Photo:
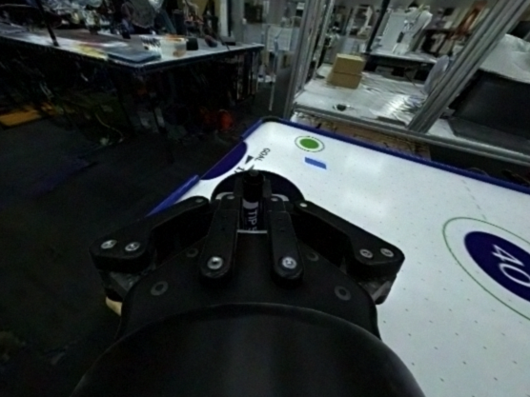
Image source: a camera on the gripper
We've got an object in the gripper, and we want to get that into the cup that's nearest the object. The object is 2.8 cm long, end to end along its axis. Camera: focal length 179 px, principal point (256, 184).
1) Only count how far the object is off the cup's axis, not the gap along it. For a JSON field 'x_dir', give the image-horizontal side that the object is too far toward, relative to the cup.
left
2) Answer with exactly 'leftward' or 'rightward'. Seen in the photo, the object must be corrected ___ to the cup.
rightward
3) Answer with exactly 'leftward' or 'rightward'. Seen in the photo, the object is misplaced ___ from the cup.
leftward
